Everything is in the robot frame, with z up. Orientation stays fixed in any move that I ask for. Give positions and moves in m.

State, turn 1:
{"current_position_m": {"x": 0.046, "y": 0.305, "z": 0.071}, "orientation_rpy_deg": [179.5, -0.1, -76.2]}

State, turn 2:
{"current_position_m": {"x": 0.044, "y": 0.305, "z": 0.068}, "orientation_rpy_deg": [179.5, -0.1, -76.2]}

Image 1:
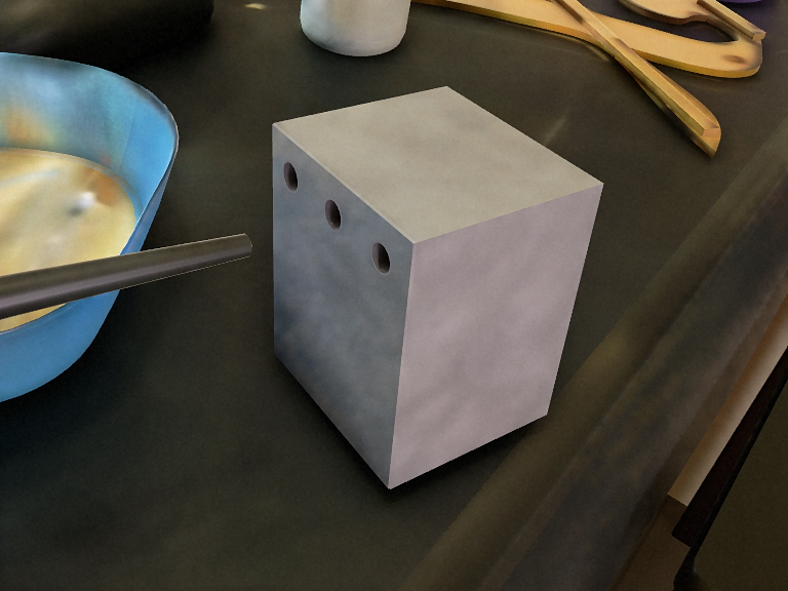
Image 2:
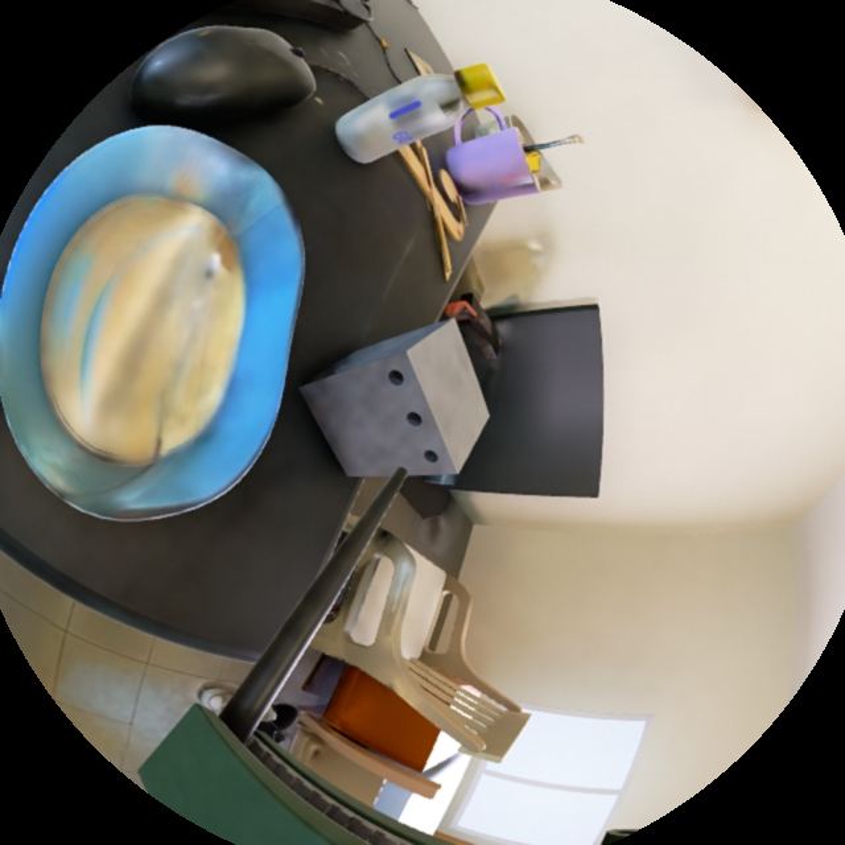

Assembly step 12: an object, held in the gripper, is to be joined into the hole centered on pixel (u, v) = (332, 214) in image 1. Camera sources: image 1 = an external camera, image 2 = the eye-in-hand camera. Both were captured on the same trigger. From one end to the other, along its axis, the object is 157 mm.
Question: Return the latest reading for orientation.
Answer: [179.5, -0.1, -76.2]
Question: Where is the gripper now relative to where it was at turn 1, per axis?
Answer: {"x": -0.002, "y": 0.000, "z": -0.003}
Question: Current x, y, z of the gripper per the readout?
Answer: {"x": 0.044, "y": 0.305, "z": 0.068}
